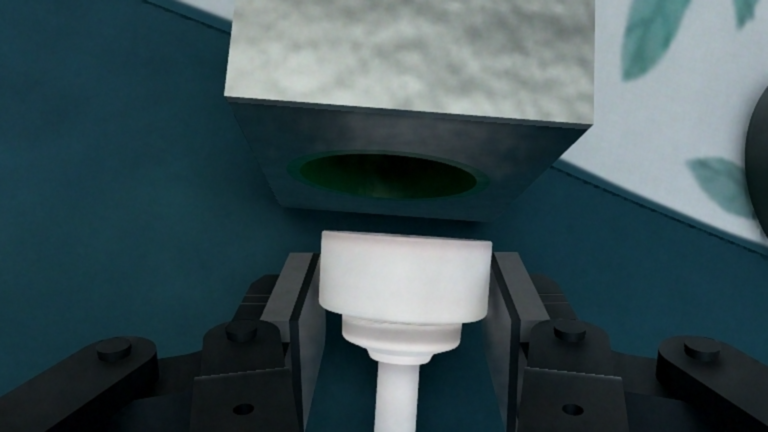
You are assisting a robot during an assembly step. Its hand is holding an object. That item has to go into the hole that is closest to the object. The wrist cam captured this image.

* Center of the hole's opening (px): [387, 178]
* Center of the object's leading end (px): [406, 235]
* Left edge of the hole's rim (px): [299, 173]
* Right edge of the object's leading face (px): [492, 240]
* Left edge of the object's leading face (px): [321, 230]
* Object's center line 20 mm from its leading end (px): [401, 331]
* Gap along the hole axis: 11.9 mm
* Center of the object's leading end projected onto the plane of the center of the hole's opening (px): [410, 179]

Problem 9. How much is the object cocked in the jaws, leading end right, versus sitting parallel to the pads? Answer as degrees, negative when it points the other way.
4

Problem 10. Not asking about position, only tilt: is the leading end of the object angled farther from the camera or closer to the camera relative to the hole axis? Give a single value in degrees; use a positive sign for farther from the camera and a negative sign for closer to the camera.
-11

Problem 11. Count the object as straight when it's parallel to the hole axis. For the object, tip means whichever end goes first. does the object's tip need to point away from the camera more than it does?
yes

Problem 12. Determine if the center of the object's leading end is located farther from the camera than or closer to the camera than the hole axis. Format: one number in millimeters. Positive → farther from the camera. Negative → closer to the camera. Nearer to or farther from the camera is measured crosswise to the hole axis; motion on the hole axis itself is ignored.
-0.2
